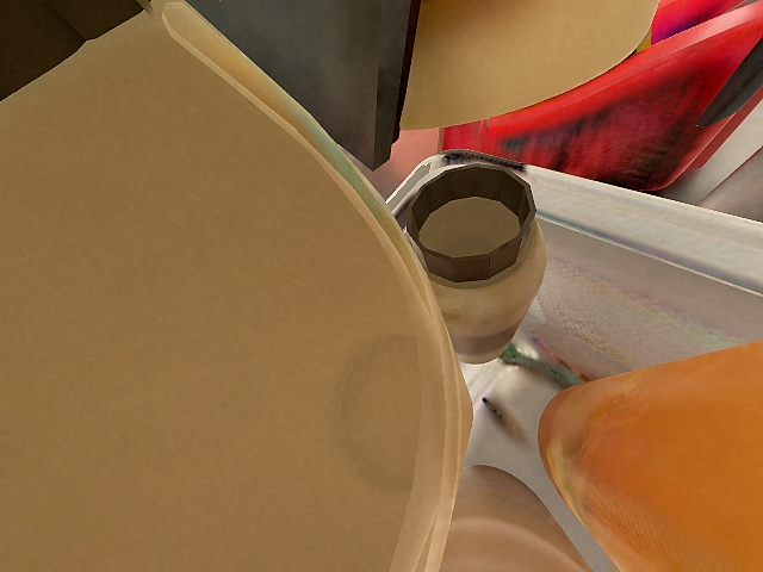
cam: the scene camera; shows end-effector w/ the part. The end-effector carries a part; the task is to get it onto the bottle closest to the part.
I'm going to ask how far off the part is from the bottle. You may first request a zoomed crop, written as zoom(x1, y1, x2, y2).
zoom(293, 0, 763, 470)
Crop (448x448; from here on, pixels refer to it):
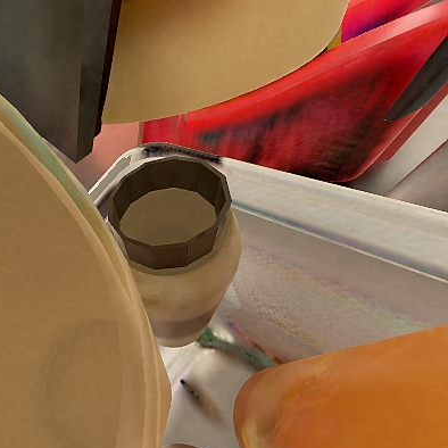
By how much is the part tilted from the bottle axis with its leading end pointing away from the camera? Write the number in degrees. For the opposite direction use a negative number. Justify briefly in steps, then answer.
If it were straight, the part would be seen about 63° from end-on
It's seen about 76° from end-on
Its back end leans 76 - 63 = 13° away from the camera, so its leading end points towards the camera
So: -13
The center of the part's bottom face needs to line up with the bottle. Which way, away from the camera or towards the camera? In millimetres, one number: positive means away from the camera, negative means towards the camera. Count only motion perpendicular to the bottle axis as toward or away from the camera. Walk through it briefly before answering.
Leading end at [174, 70], bottle at [164, 199]
Gap along the axis ≈ 35.0 mm
Pushed straight on, it lands at [173, 201]
Its miss has a component of 3.5 px towards the camera
Scale that way ≈ 2.54 px/mm
Offset = 3.5 / 2.54 = 1.4 mm
So: 1.4
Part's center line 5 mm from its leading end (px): [174, 32]
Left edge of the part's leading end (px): [66, 102]
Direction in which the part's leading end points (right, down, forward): [0.29, 0.61, 0.74]
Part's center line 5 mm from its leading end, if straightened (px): [174, 35]
